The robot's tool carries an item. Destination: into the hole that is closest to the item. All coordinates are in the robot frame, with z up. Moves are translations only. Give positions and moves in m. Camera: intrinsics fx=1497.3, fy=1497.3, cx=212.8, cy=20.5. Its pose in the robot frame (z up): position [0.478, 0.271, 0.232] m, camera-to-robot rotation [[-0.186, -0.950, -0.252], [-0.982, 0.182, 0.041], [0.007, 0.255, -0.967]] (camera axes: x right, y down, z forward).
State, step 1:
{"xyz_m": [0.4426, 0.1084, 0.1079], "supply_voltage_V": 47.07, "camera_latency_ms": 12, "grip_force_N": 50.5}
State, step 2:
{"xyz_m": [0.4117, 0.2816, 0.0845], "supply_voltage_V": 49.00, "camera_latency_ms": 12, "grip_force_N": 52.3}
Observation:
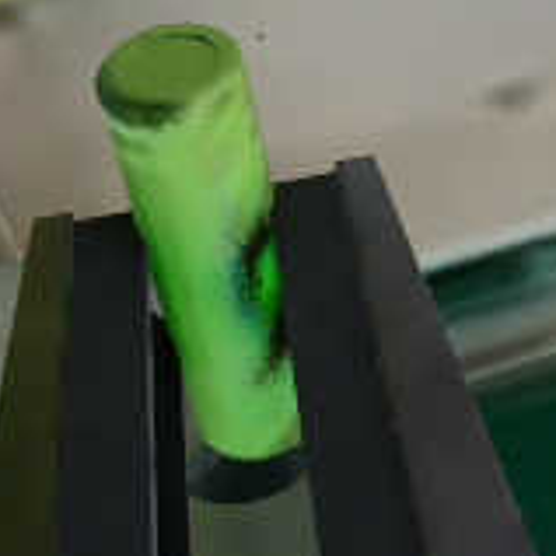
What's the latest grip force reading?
52.3 N
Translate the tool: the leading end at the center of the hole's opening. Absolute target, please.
[0.4077, 0.2840, 0.0889]
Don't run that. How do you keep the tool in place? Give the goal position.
[0.4117, 0.2816, 0.0845]
